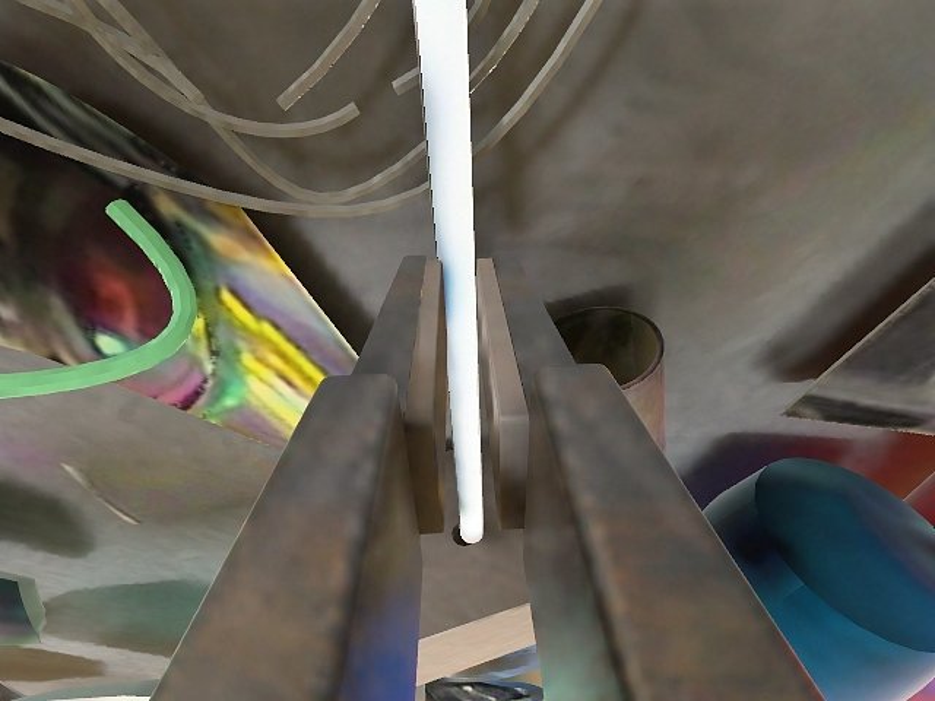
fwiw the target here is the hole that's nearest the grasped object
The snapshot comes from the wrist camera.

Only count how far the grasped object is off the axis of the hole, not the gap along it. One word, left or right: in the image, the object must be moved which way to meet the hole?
left
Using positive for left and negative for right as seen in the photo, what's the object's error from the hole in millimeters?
-2.7 mm
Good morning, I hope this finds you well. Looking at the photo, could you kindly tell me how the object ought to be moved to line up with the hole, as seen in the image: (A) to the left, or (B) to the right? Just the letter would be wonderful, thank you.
A
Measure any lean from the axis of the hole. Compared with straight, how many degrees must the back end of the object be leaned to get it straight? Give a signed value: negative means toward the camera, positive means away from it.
-4°
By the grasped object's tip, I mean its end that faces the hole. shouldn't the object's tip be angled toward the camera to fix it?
no
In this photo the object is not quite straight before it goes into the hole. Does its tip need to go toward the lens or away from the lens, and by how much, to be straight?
Away from the lens, 4°
